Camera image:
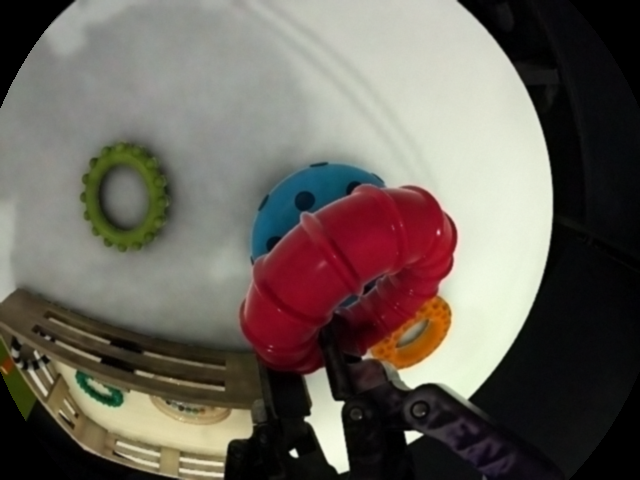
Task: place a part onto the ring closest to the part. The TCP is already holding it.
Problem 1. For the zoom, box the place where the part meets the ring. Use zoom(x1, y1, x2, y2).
zoom(240, 90, 520, 370)
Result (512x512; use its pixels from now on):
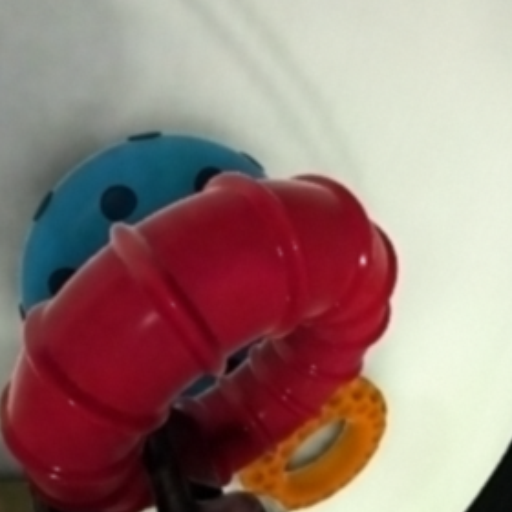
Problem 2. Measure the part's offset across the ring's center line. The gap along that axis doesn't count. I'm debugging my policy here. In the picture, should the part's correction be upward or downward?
Downward
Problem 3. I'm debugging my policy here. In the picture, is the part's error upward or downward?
Upward
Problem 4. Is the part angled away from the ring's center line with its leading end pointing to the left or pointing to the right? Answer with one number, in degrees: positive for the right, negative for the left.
-13
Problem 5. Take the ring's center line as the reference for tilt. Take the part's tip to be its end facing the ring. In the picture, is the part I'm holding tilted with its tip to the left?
Yes
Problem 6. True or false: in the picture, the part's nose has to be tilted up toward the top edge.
False
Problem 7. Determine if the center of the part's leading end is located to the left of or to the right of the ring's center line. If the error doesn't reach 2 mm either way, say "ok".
left
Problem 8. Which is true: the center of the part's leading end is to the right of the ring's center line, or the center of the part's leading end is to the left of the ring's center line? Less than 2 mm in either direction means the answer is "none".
left
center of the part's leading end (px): (187, 330)
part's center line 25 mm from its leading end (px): (244, 409)
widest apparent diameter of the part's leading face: 330 px
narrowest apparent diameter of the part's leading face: 190 px
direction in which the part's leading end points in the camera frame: [-0.44, -0.61, 0.66]
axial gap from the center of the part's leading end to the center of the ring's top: 25.7 mm
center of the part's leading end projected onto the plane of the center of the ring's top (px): (158, 290)
